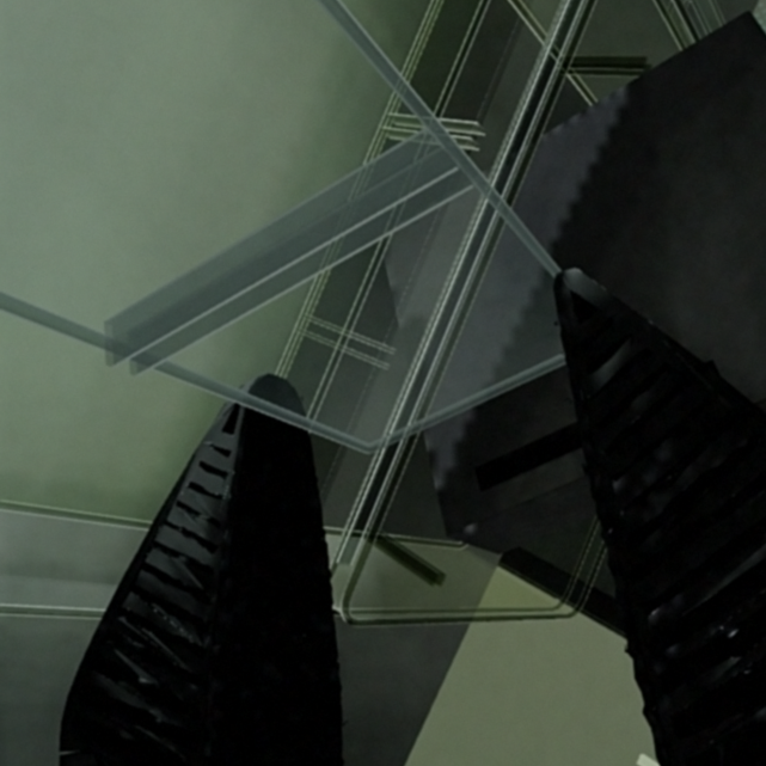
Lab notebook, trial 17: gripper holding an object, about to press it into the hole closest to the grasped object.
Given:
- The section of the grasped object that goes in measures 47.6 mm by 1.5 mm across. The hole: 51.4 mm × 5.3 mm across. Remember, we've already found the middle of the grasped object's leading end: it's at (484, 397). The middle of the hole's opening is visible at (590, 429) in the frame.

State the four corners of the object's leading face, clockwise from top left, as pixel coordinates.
(367, 447), (612, 332), (615, 340), (369, 454)
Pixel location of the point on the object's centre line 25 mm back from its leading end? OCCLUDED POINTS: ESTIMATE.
(409, 347)
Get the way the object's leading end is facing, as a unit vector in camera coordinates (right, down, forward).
[0.45, 0.32, 0.83]
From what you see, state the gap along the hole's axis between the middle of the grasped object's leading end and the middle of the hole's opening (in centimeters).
2.69
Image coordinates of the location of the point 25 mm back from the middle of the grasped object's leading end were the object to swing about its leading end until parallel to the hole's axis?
(401, 341)
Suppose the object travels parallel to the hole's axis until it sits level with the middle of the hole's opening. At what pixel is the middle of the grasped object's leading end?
(549, 440)
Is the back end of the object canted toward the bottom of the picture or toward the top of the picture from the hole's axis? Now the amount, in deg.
3 degrees down
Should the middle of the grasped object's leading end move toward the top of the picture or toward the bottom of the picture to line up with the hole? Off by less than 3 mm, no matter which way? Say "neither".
neither
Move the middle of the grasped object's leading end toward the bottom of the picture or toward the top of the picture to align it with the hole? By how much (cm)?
0.09 cm up
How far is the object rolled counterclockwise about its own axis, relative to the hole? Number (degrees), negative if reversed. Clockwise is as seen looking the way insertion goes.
0
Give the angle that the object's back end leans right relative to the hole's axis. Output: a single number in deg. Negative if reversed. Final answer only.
3
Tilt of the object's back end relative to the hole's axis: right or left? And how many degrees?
3 degrees right
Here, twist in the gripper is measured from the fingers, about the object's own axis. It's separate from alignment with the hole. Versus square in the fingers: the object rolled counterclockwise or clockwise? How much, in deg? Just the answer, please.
9 degrees counterclockwise
